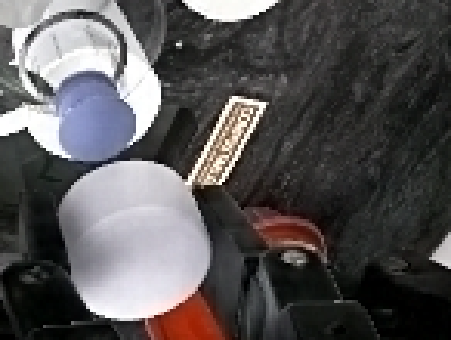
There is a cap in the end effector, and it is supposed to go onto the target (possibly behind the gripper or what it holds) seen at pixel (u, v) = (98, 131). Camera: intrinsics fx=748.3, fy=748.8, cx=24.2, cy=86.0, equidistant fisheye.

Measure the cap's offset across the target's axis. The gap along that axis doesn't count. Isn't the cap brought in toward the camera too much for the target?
No

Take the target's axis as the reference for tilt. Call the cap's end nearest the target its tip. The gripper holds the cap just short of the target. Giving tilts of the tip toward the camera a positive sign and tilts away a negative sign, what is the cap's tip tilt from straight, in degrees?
-7°

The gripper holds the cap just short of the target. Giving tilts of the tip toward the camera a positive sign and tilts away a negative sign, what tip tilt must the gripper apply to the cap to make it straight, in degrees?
+7°

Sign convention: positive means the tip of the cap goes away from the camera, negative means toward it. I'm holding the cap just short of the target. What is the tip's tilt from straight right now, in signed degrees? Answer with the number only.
7
